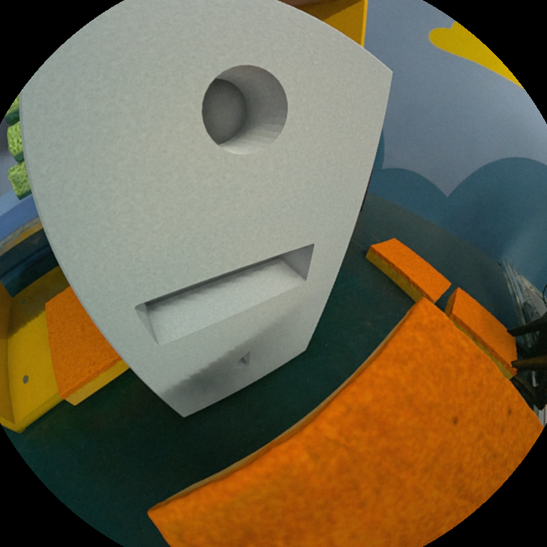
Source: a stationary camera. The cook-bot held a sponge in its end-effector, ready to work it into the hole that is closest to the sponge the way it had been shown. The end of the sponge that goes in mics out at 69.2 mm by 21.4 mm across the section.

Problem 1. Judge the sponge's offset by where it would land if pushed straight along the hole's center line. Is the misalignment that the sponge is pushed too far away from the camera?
No
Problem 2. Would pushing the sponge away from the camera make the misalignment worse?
No
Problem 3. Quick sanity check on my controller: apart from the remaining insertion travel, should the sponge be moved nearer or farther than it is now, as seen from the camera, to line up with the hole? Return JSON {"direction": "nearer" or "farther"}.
{"direction": "farther"}
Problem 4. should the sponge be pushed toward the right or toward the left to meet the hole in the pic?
toward the right
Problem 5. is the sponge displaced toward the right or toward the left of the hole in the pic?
toward the left
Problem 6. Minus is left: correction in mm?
5.7 mm
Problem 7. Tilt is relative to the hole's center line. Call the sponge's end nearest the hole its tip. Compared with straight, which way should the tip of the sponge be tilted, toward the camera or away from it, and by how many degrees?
Away from the camera, 3°
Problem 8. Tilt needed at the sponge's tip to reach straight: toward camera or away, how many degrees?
Away, 3°
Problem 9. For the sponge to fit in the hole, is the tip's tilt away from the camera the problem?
No
